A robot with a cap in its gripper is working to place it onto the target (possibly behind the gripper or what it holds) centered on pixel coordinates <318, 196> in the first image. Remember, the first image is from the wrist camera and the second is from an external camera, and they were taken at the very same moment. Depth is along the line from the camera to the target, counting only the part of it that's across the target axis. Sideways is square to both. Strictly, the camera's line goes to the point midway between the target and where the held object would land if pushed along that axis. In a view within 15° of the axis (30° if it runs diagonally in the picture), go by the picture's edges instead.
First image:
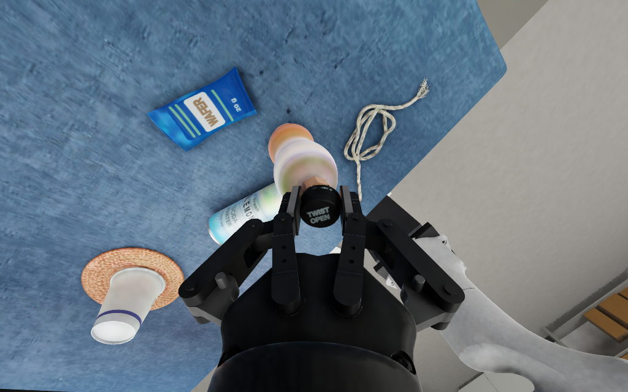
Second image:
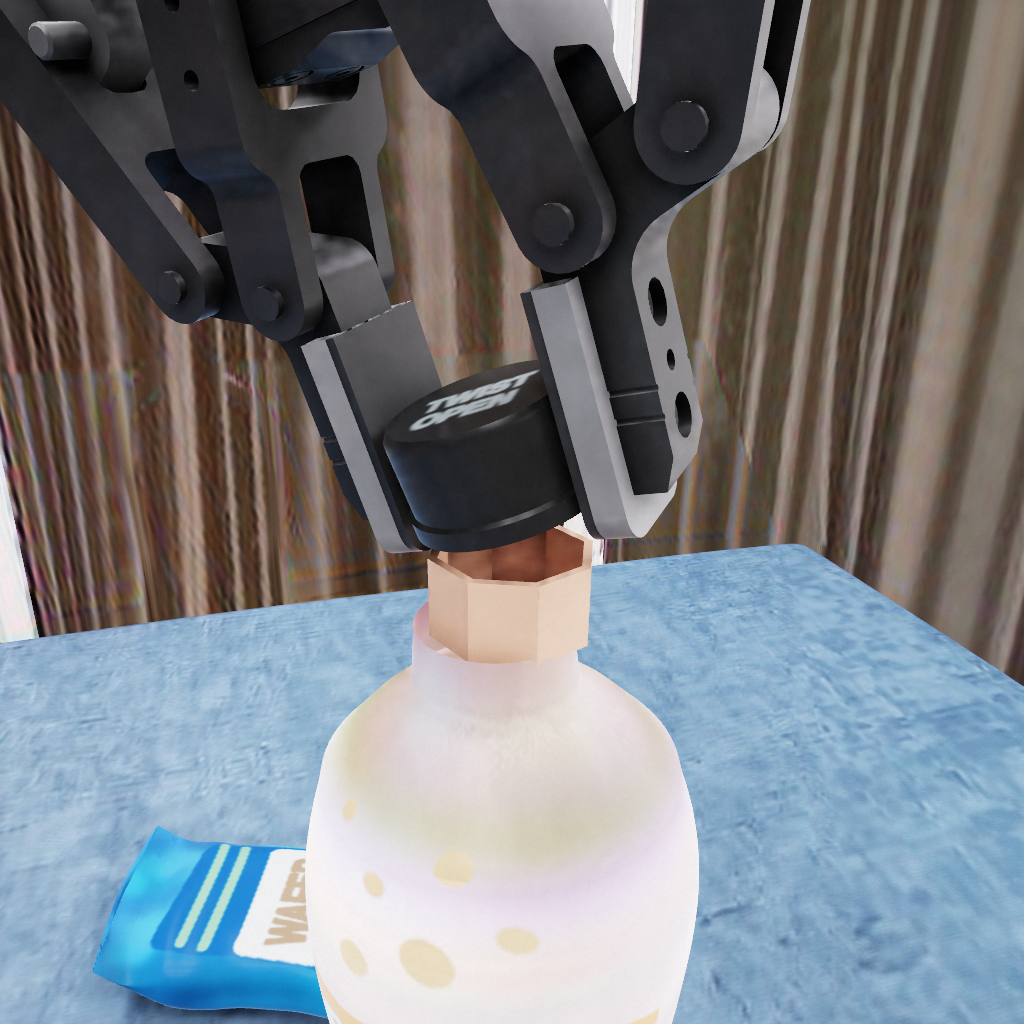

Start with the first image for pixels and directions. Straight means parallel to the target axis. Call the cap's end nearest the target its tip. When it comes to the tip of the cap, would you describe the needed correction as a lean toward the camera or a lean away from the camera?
Away
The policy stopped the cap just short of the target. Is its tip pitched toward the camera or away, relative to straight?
Its tip is pitched toward the camera.
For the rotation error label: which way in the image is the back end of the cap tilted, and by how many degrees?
Left, 19°
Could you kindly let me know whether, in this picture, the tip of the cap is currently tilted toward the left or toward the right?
The tip is tilted toward the right.
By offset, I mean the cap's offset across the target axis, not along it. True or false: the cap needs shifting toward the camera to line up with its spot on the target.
False
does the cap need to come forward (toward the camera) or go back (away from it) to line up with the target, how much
back, 1 mm
